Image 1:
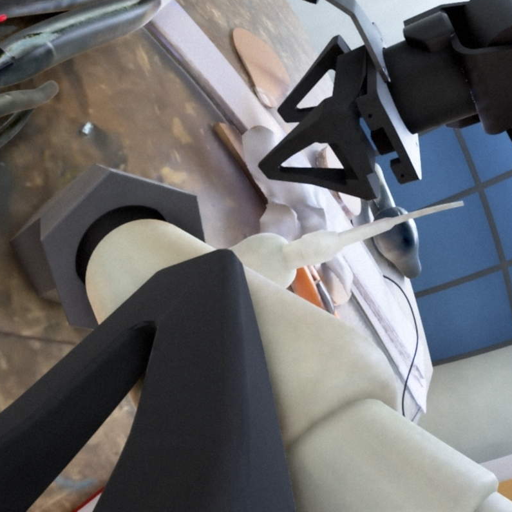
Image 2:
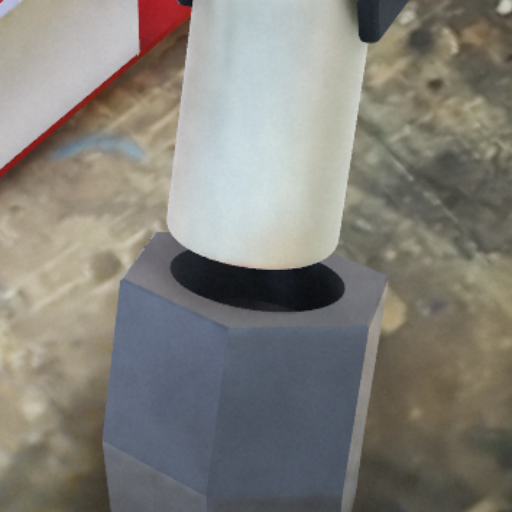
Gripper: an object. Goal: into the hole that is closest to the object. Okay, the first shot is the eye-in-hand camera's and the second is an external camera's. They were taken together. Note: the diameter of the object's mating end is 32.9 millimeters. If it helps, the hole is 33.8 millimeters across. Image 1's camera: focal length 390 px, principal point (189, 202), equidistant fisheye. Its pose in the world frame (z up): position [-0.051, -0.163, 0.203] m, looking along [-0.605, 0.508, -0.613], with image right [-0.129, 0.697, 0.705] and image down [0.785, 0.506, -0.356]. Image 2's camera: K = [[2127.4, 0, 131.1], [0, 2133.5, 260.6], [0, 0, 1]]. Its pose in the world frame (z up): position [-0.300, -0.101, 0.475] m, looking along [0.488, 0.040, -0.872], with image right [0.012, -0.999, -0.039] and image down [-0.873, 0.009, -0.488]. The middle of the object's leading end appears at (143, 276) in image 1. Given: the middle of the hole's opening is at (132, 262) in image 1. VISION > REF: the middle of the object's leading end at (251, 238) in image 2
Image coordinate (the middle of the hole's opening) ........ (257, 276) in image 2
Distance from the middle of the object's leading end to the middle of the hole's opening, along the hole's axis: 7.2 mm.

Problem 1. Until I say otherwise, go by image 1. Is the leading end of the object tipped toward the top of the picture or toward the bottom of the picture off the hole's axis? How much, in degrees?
1° down
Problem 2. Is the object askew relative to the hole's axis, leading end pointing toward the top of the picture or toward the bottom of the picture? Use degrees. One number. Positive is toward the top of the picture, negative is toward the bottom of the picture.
-1
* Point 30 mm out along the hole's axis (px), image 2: (277, 128)
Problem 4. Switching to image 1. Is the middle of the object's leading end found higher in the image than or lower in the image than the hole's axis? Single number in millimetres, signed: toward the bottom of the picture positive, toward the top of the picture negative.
1.9
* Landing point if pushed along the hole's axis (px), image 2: (246, 273)
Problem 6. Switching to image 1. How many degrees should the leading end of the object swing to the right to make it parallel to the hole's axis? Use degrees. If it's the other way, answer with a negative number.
1
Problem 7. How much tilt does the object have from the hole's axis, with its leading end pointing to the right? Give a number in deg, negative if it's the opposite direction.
-1
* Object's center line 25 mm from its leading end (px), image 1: (174, 311)
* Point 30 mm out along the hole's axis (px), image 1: (164, 302)
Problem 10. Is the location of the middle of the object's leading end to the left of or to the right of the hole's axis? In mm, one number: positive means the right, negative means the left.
1.2
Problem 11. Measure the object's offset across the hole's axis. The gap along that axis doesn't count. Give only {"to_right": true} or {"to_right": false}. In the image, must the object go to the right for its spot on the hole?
{"to_right": false}
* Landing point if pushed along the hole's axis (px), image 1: (137, 268)
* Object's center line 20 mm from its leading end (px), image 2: (264, 140)
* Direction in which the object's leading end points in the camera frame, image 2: [-0.10, 0.92, 0.38]
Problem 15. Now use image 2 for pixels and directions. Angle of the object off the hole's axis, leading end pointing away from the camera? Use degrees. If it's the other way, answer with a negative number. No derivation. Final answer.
1
